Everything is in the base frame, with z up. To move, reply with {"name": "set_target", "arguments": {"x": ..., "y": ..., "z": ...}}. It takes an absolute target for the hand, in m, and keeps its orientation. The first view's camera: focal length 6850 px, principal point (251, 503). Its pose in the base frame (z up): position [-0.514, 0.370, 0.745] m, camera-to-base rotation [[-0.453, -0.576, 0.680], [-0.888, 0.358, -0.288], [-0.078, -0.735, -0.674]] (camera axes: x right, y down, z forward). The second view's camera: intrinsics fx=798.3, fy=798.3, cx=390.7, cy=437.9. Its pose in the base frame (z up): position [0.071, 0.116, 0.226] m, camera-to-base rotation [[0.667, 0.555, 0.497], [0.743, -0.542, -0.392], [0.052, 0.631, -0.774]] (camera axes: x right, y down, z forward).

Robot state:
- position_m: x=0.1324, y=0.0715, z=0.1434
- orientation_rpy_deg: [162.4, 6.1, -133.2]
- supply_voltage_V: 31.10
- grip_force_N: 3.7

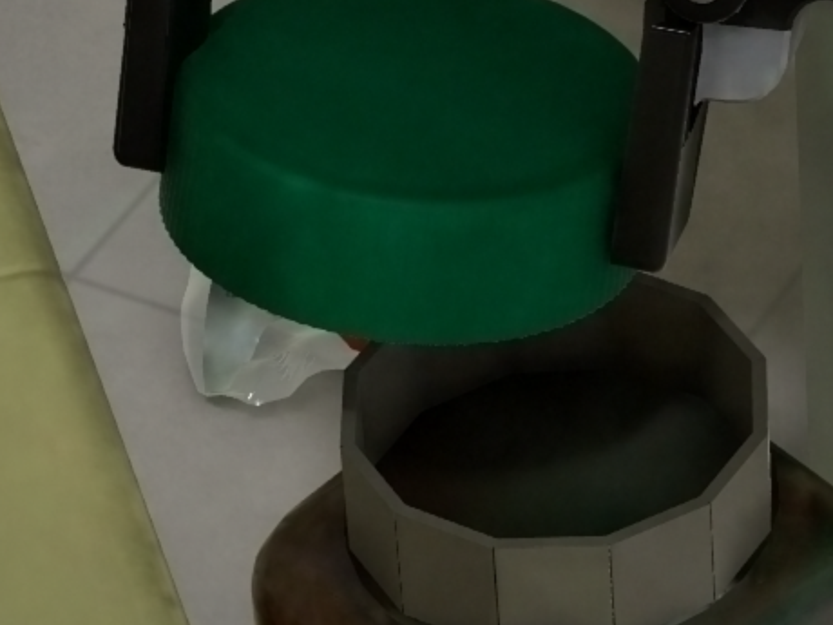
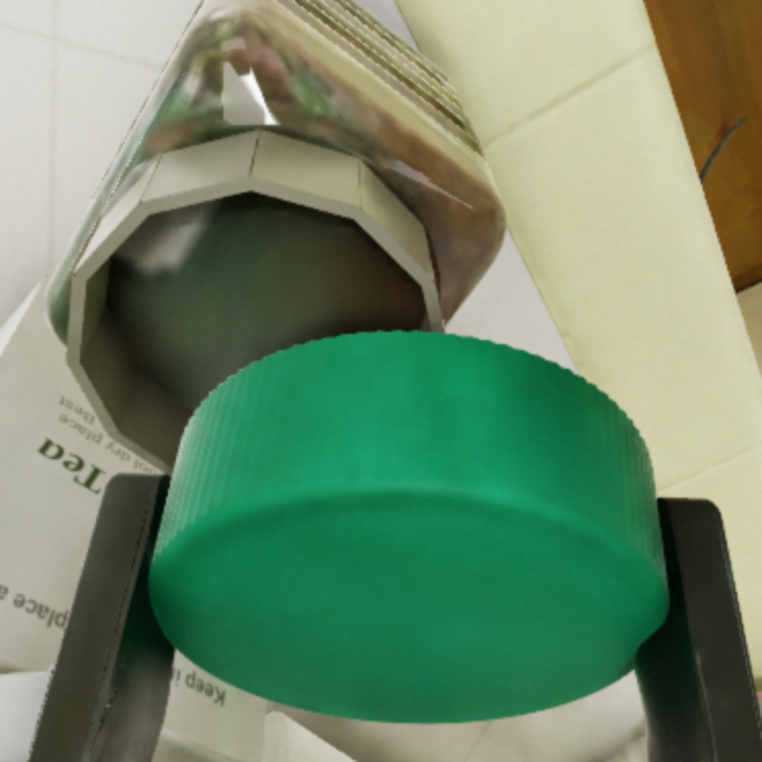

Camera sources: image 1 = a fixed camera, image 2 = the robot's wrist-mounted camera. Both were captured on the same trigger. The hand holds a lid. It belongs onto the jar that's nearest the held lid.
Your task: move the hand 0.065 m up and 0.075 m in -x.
{"name": "set_target", "arguments": {"x": 0.0574, "y": 0.0715, "z": 0.2084}}
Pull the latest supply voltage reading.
31.10 V
